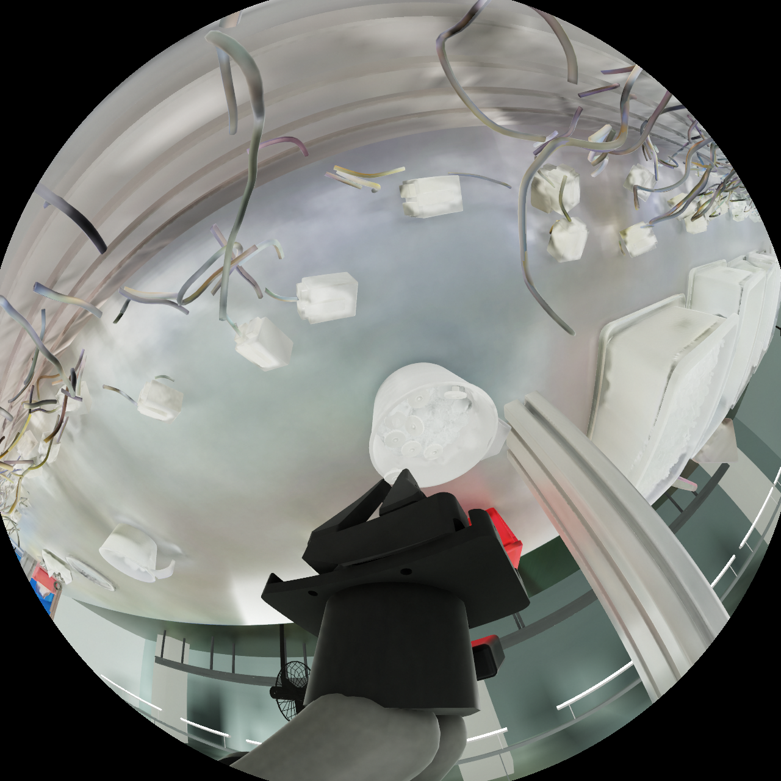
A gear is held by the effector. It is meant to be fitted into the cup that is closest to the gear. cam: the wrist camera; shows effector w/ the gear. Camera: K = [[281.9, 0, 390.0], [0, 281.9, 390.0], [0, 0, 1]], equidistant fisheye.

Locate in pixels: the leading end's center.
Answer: x=394, y=469
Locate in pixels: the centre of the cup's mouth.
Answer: x=437, y=442
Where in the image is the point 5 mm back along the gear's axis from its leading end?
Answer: x=395, y=475
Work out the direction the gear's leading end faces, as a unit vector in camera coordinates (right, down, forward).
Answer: [-0.18, -0.64, 0.75]
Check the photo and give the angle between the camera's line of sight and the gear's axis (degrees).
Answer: 57
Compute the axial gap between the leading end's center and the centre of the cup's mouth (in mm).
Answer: 3.6
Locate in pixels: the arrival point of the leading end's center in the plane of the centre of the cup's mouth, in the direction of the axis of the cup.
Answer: x=393, y=466
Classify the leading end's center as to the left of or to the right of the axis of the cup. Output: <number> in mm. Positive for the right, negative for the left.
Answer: -34.5
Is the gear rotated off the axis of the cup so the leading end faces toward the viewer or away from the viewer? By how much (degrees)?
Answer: Unclear from this view: probably between 17° toward and 14° away. A closer look or another angle would help.
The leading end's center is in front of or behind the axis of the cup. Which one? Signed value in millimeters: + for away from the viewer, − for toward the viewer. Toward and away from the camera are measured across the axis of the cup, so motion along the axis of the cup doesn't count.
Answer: 6.1
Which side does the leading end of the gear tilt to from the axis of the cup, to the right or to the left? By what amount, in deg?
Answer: 4° right
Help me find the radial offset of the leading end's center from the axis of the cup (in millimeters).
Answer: 35.0
